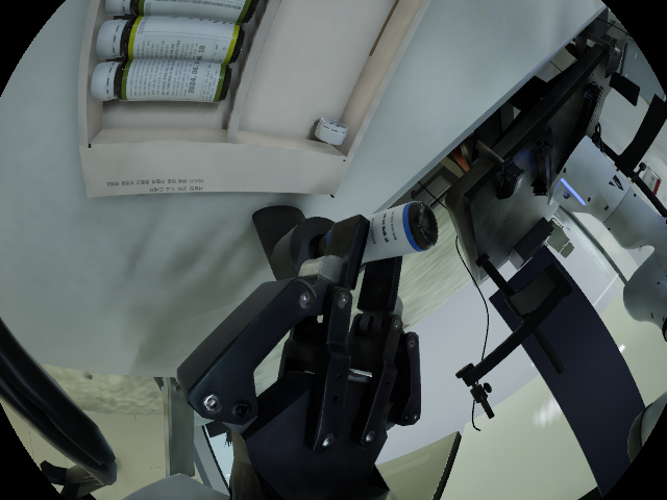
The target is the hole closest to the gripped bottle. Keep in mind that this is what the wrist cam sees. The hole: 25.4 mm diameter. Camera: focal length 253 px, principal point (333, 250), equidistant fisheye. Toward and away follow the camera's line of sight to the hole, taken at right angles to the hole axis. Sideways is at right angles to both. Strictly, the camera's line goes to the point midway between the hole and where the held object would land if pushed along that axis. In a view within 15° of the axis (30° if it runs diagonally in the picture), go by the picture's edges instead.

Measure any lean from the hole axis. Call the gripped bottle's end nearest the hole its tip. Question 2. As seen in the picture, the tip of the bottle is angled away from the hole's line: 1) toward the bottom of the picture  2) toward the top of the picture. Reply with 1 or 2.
2
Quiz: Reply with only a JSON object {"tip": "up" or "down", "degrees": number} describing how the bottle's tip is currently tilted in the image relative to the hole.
{"tip": "up", "degrees": 9}
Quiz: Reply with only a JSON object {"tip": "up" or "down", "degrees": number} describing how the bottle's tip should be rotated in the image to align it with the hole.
{"tip": "down", "degrees": 9}
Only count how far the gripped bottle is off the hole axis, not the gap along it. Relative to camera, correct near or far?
Far
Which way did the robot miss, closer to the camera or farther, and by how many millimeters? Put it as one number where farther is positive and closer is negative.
-1.9 mm
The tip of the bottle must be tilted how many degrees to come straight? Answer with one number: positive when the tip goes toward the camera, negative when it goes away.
-5°
